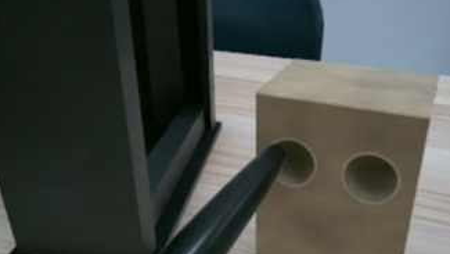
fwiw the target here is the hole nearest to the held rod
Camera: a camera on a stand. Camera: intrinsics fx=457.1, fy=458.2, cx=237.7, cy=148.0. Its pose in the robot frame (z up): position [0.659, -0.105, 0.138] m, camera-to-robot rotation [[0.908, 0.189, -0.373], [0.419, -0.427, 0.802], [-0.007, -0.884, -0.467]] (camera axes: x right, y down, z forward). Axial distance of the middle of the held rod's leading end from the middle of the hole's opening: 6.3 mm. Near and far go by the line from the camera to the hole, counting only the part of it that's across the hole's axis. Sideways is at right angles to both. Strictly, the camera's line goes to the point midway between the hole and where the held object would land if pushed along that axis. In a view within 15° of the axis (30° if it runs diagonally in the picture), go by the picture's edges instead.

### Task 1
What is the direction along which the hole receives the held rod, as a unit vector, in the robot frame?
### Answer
[0.00, 1.00, 0.00]

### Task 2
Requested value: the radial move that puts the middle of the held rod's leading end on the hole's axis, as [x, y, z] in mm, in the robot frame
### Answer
[2.0, 0.0, -6.5]

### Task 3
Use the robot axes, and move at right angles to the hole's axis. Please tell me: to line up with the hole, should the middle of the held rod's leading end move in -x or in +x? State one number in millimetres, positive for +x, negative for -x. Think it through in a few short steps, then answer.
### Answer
Move right ≈ 5.0 mm, along [0.87, 0.00, -0.50]
Move away from the camera ≈ 4.6 mm, along [-0.50, 0.00, -0.87]
x: 5.0 × 0.87 + 4.6 × -0.5 = 2.0 mm
=> +2.0

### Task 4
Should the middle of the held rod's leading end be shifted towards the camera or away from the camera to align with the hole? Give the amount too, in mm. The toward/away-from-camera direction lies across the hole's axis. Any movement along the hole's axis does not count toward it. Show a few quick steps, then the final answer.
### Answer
Leading end at [278, 152], hole at [290, 163]
Gap along the axis ≈ 6.3 mm
Pushed straight in, it lands at [285, 143]
Its miss has a component of 12.2 px towards the camera
Scale that way ≈ 2.63 px/mm
Offset = 12.2 / 2.63 = 4.6 mm
=> Away, 4.6 mm

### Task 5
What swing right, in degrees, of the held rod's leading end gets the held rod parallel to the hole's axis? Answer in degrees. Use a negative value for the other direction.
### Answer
0

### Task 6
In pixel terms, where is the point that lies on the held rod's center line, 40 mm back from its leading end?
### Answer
[219, 225]

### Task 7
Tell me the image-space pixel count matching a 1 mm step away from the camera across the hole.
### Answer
2.6

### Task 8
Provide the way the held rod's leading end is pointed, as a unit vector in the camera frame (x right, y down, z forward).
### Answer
[0.42, -0.42, 0.80]

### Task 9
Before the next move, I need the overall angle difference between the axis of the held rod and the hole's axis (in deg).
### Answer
0 deg
